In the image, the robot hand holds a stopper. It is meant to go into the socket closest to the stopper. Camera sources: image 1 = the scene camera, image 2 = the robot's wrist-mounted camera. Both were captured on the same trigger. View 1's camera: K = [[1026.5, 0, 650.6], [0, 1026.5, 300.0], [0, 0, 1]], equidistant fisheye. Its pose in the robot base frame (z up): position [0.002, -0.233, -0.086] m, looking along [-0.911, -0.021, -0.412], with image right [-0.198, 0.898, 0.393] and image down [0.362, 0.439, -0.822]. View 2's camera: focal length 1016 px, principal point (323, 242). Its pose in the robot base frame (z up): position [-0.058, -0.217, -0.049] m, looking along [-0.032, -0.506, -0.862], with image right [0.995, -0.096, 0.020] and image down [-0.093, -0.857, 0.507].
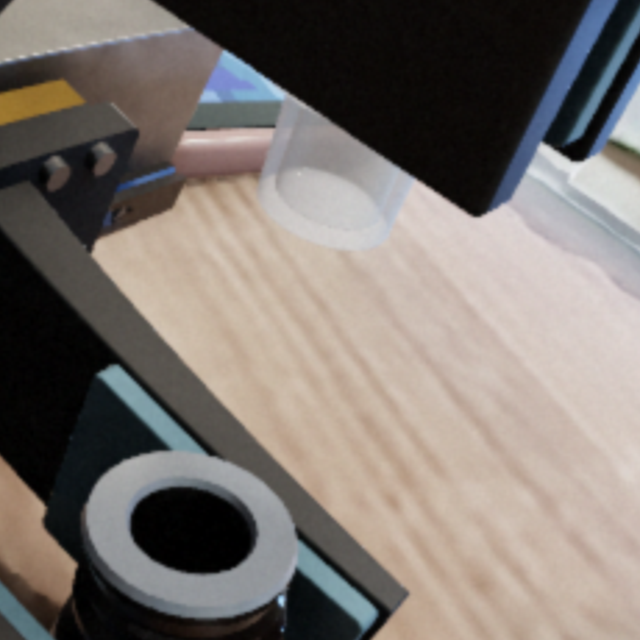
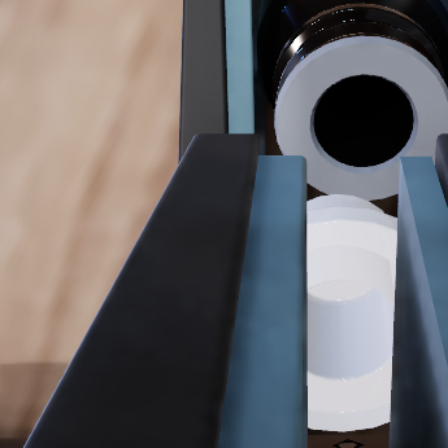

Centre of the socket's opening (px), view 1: (191, 523)
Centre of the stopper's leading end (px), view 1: (322, 210)
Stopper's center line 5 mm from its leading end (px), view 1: (346, 150)
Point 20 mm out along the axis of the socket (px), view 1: (230, 332)
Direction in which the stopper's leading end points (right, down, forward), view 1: [-0.46, 0.79, 0.41]
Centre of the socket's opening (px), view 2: (364, 125)
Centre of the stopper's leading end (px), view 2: (337, 250)
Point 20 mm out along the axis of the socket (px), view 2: (376, 215)
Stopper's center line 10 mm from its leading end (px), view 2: (340, 314)
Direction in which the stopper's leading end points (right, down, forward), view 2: [-0.01, -0.44, 0.90]
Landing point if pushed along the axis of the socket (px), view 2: (328, 101)
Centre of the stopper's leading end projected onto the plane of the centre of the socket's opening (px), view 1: (242, 519)
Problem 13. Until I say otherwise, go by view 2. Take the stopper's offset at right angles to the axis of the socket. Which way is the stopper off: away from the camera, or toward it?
toward
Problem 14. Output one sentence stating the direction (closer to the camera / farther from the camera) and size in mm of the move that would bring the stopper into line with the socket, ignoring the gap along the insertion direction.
Move it 3 mm farther from the camera.
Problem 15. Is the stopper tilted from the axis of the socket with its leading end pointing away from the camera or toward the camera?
Away
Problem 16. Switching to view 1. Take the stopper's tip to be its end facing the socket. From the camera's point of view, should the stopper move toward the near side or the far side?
Toward the near side.
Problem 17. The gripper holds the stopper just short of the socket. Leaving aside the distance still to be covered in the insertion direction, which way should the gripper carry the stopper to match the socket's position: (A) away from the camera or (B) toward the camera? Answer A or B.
B
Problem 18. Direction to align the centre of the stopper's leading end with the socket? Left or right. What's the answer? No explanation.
Left
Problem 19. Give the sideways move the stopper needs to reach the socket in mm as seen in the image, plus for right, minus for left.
-4 mm
